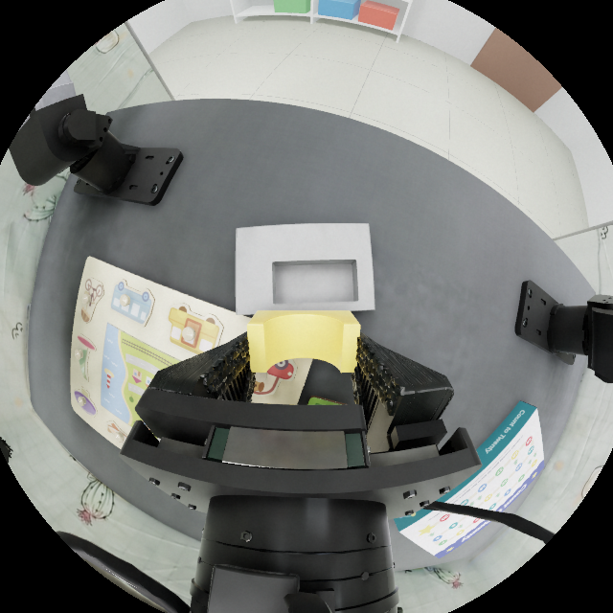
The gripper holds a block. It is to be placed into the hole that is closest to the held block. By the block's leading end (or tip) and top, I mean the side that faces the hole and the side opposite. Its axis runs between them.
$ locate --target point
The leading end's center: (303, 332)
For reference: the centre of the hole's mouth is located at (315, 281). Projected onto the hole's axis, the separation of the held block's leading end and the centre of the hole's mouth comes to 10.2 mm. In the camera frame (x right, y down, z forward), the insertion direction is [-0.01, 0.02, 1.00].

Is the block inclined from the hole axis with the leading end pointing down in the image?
no

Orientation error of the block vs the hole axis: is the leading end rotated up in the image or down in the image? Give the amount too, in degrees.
up, 15 deg

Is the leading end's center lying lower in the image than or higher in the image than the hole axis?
lower

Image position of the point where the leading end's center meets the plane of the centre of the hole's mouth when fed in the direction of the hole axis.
(303, 330)

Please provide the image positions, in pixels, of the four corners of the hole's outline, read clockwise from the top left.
(271, 261), (356, 259), (358, 301), (272, 304)

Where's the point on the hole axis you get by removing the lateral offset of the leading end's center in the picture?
(316, 279)
